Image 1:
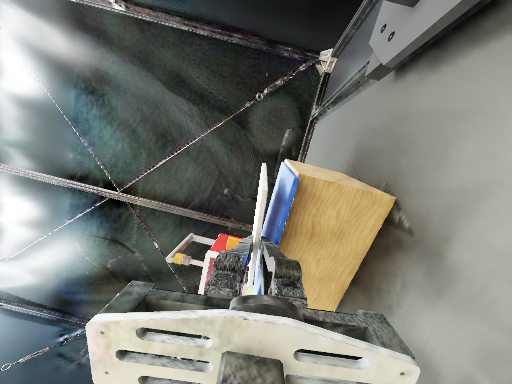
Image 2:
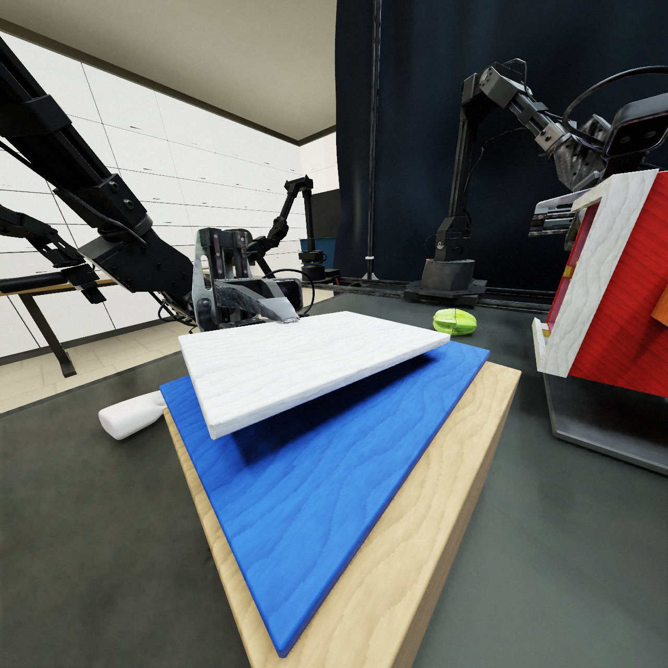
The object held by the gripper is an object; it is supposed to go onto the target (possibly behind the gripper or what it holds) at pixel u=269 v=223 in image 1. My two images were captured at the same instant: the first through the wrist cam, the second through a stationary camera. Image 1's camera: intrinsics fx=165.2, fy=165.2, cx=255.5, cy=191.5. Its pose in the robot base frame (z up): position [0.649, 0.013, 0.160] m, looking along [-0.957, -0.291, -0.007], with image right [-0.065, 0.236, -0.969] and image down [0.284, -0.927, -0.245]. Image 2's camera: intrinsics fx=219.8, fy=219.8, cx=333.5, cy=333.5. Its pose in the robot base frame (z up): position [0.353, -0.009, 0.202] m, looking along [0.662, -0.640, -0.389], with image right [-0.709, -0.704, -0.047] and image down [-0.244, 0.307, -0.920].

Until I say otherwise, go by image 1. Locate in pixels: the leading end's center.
[259, 220]

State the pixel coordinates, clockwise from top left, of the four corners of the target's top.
[281, 161], [294, 176], [251, 311], [257, 245]

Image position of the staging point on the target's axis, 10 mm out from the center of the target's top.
[262, 222]

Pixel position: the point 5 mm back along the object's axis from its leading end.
[256, 220]

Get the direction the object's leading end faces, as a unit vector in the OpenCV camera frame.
[0.99, 0.13, 0.01]

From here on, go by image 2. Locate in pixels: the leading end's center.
[317, 344]

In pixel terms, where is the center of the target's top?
[336, 366]

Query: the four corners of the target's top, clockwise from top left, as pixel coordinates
[157, 385], [347, 314], [491, 349], [277, 659]

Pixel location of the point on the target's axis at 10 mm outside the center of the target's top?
[336, 352]

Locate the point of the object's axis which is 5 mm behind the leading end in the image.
[317, 336]

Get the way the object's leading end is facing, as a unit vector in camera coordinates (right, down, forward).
[0.00, 0.96, 0.29]

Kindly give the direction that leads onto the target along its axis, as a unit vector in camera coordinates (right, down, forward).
[0.05, 0.92, 0.39]

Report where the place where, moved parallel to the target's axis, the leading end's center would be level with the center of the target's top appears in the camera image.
[319, 365]

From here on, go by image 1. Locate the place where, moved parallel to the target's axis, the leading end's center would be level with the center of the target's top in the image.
[270, 223]

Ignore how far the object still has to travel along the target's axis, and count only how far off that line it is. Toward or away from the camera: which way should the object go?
Away from the camera

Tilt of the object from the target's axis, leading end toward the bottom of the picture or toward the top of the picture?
up

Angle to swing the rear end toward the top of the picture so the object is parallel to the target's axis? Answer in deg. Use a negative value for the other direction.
7

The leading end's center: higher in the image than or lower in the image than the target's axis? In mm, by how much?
higher, 1.1 mm

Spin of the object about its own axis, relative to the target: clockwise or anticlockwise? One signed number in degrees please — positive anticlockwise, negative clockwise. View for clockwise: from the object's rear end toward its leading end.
-7
